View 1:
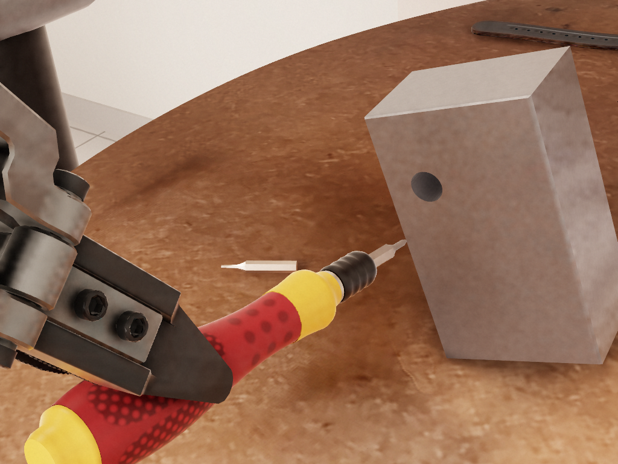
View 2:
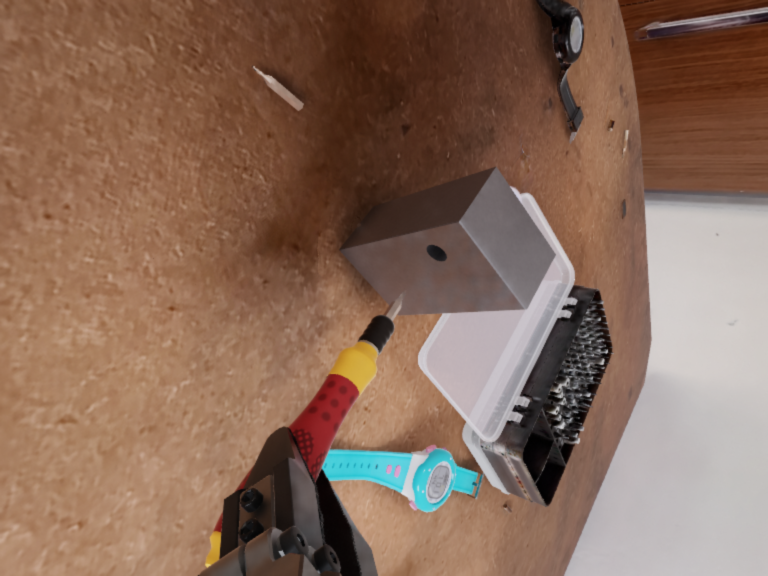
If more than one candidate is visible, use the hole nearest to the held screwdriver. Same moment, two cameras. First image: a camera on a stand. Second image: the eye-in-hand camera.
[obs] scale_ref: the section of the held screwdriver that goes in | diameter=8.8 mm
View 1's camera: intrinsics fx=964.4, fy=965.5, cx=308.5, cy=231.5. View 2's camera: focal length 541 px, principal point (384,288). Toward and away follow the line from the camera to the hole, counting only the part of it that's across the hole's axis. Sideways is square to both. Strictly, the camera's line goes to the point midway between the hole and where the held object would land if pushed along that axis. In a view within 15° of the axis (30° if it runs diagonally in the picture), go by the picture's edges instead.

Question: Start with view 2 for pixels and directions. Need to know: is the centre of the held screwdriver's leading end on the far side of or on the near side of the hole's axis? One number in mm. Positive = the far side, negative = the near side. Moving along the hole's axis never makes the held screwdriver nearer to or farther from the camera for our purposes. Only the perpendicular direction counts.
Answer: 5.7
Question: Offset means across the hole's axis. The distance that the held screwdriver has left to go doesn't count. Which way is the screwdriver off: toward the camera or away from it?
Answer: Away from the camera, 5.7 mm.
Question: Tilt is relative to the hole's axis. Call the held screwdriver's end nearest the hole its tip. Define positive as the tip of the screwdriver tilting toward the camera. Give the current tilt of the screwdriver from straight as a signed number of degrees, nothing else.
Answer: -13
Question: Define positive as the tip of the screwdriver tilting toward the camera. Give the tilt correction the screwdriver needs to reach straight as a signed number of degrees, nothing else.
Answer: 13
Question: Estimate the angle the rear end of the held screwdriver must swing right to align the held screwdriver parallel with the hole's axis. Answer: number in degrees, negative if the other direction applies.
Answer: -1
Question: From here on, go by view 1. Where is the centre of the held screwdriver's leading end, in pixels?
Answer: (406,240)
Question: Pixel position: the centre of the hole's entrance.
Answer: (426,186)
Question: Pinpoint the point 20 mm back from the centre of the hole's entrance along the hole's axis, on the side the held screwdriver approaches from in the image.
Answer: (397,221)
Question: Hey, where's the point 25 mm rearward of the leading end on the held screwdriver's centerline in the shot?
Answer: (353,272)
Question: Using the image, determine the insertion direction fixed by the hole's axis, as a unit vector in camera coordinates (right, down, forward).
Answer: [0.49, -0.51, 0.70]
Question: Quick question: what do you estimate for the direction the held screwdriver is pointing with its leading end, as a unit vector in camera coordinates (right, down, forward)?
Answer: [0.62, -0.33, 0.71]
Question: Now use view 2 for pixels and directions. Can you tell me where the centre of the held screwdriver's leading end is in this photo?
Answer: (405,290)
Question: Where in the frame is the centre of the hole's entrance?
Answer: (436,253)
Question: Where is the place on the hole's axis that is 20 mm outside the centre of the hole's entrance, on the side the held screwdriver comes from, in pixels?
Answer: (413,286)
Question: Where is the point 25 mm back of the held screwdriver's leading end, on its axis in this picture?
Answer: (379,330)
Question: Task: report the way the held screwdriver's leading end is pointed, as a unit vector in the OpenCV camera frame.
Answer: [0.44, -0.63, 0.64]
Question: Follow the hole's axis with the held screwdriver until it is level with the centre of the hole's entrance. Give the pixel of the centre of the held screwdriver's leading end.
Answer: (429,256)
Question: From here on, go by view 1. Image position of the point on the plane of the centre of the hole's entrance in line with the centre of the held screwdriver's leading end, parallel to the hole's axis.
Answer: (435,204)
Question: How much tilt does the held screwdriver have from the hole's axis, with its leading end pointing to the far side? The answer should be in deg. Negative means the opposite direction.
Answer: 3
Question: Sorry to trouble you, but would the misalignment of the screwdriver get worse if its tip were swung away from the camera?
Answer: Yes
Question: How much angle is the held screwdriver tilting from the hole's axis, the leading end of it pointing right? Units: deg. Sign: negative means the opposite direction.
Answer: 13
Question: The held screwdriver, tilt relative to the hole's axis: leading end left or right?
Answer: Right
